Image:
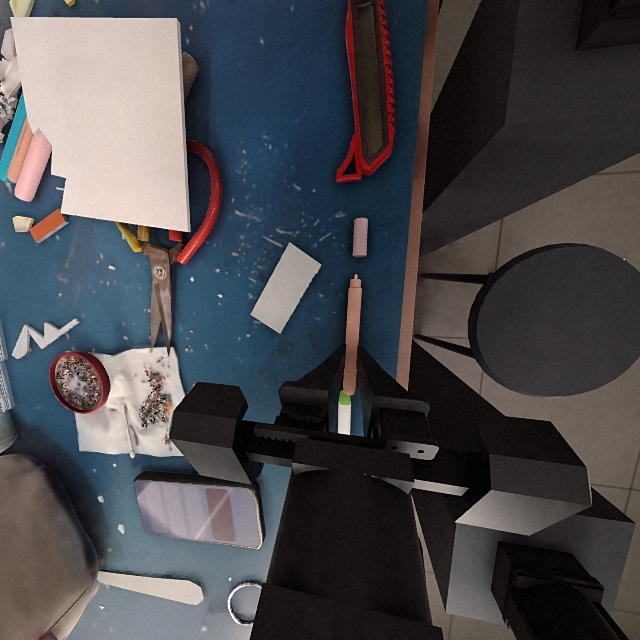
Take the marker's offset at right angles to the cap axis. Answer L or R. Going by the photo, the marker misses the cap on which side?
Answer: L
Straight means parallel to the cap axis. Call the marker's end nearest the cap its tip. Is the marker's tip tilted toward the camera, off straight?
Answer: No.
